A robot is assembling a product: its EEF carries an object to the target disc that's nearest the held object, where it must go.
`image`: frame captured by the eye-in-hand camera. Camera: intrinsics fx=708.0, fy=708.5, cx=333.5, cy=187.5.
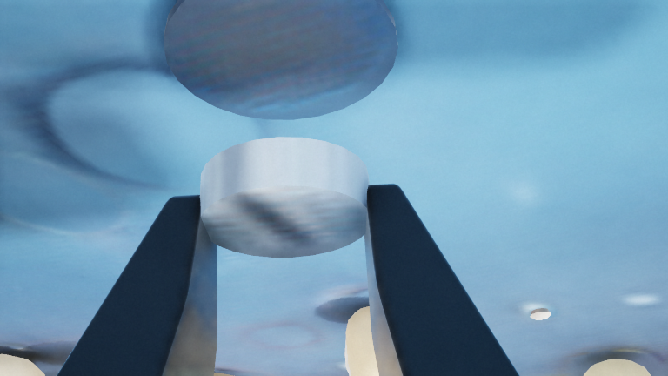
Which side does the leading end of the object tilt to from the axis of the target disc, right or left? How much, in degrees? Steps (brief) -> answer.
Leading end at (285, 180)
10 mm back along its center line: (286, 258)
If it were straight, that would be at (287, 257)
The difference has a component of 0.1 px left
At about 8.85 px/mm, that's 0.1 / 8.85 = 0.0 mm
Its tail end leans asin(0.0 / 10) = 0° that way
=> 0°
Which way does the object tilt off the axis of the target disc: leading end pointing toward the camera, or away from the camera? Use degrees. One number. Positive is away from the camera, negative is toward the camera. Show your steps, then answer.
Leading end at (285, 180)
10 mm back along its center line: (286, 258)
If it were straight, that would be at (287, 257)
The difference has a component of 0.6 px away from the camera
At about 3.44 px/mm, that's 0.6 / 3.44 = 0.2 mm
Its tail end leans asin(0.2 / 10) = 1° that way, so its leading end points toward the camera
=> -1
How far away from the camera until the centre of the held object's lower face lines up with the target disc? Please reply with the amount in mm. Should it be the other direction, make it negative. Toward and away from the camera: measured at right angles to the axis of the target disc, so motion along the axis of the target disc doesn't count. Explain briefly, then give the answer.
Leading end at (285, 180), target disc at (282, 55)
Gap along the axis ≈ 17.4 mm
Pushed straight on, it lands at (283, 64)
Its miss has a component of 9.0 px away from the camera
Scale that way ≈ 4.87 px/mm
Offset = 9.0 / 4.87 = 1.8 mm
=> -1.8
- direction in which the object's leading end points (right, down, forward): [-0.05, -0.89, 0.46]
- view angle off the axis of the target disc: 51°
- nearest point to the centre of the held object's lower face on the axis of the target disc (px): (284, 172)
